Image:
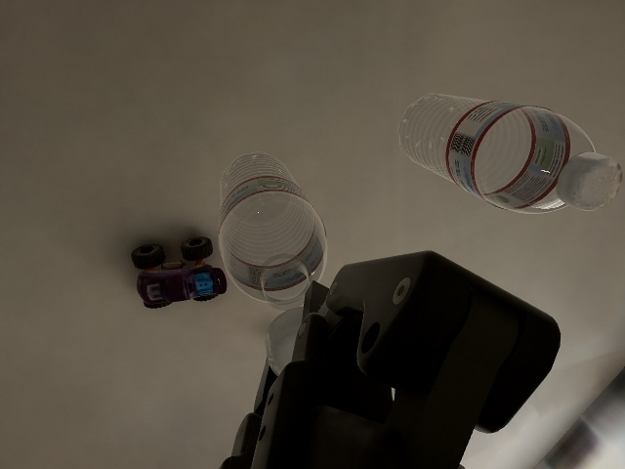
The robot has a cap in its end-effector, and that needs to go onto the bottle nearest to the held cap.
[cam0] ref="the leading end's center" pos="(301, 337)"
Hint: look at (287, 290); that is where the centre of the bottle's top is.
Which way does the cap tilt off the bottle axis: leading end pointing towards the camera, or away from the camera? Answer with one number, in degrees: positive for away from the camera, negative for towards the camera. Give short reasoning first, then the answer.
If it were straight, the cap would be seen about 36° from end-on
It's seen about 36° from end-on
Its back end leans 36 - 36 = 0°
Answer: 0
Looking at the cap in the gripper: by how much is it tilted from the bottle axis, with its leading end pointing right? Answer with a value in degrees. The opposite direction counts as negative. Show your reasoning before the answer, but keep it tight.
Leading end at (301, 337)
10 mm back along its center line: (305, 353)
If it were straight, that would be at (305, 353)
The difference has a component of 0.2 px left
At about 2.72 px/mm, that's 0.2 / 2.72 = 0.1 mm
Its back end leans asin(0.1 / 10) = 1° that way, so its leading end points right
Answer: 1
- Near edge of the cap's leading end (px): (293, 307)
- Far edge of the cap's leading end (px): (308, 365)
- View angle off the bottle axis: 30°
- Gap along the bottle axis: 38.5 mm
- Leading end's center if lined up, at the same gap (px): (299, 337)
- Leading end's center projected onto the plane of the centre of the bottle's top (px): (288, 289)
